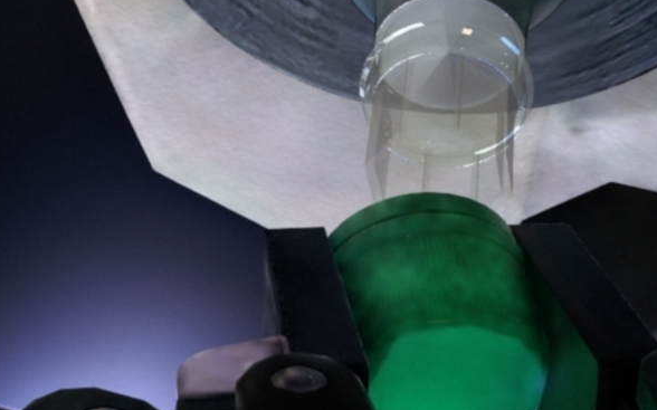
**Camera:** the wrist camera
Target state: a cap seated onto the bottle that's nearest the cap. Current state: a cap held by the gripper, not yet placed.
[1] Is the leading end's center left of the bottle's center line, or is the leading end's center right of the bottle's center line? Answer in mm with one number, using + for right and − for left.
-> -2.0
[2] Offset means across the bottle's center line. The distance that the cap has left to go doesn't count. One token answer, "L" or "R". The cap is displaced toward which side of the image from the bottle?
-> L
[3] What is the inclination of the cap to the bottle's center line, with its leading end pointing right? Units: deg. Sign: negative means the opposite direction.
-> -12
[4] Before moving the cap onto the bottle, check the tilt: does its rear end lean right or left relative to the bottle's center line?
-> Right
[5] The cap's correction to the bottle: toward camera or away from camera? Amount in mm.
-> Away from camera, 8.2 mm.
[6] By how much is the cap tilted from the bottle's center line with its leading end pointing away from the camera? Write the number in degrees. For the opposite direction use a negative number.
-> 2
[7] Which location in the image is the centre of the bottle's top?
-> (437, 181)
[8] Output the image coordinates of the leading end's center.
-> (415, 267)
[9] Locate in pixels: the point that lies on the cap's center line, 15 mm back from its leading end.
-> (434, 357)
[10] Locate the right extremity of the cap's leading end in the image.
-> (517, 261)
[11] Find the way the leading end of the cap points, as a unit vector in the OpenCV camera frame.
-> [-0.01, -0.67, 0.74]
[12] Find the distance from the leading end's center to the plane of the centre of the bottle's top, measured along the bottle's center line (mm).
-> 24.6 mm
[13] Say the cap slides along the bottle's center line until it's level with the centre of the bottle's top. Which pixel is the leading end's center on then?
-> (427, 137)
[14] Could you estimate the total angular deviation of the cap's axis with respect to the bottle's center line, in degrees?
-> 13 degrees
